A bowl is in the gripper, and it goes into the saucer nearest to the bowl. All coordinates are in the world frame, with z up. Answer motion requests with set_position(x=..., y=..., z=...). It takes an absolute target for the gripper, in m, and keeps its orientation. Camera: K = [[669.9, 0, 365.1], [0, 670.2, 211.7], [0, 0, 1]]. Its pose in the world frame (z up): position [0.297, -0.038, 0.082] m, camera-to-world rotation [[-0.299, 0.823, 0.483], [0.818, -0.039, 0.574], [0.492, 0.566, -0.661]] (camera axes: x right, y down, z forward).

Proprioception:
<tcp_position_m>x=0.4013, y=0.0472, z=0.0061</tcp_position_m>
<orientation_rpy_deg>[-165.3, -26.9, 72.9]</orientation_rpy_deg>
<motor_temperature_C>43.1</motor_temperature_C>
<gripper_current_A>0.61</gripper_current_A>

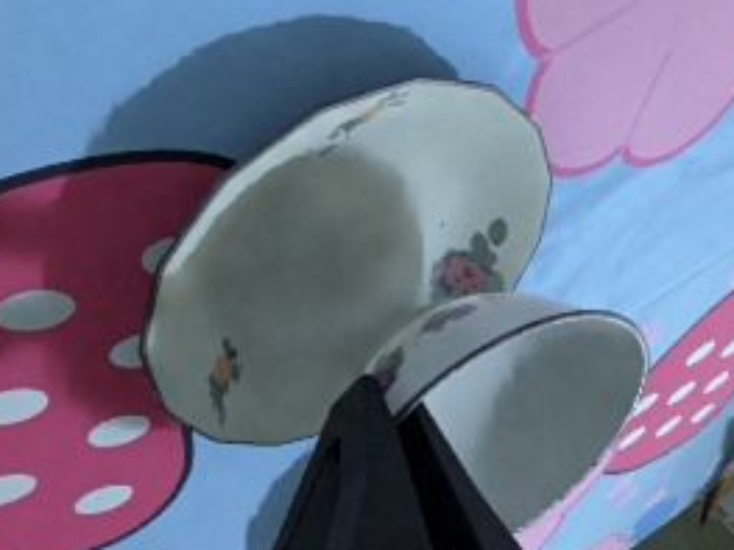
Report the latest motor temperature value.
43.1 C
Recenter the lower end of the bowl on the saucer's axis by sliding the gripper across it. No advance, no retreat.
set_position(x=0.3792, y=0.0247, z=0.0061)
